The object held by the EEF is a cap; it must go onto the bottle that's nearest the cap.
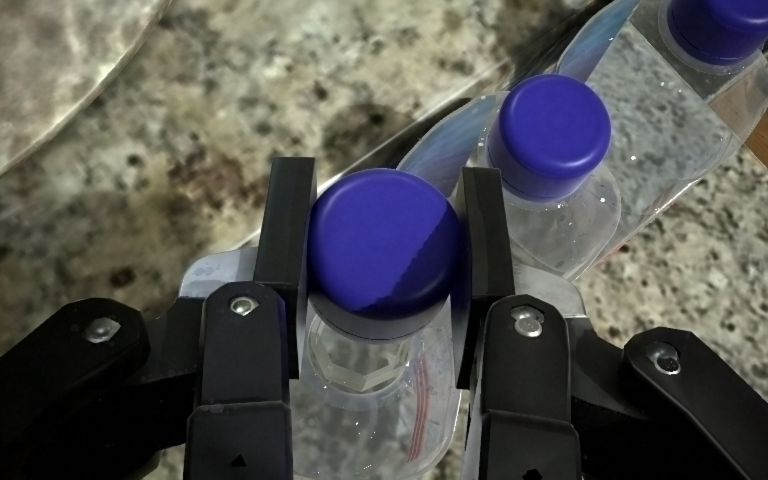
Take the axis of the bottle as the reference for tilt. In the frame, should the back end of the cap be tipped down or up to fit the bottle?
down
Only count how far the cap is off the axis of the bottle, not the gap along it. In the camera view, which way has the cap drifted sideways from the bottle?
To the right
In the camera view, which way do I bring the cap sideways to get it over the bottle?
To the left
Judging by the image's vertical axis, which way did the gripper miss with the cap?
Up
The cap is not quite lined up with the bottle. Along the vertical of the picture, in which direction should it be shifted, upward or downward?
Downward
